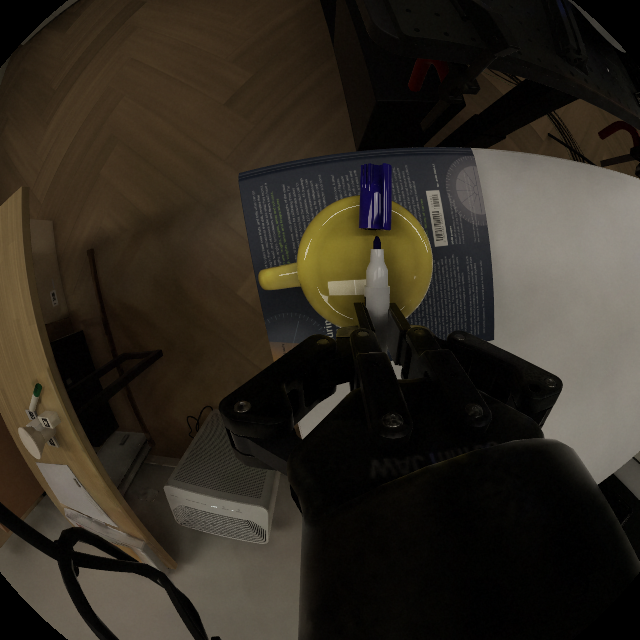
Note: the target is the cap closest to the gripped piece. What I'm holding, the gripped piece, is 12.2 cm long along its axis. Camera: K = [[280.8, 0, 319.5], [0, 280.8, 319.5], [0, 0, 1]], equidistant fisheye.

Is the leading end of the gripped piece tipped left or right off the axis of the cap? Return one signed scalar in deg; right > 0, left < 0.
-3
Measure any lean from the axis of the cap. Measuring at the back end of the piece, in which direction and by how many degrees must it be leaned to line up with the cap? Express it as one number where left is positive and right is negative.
+3°
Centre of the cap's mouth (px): (372, 229)
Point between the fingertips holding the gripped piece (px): (373, 317)
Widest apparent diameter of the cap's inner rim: 23 px
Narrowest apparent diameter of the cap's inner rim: 1 px
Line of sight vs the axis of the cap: 86°
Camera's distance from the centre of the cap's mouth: 16.3 cm
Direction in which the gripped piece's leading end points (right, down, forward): [-0.02, -0.97, -0.25]
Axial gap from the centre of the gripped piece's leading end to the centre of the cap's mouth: 4 mm
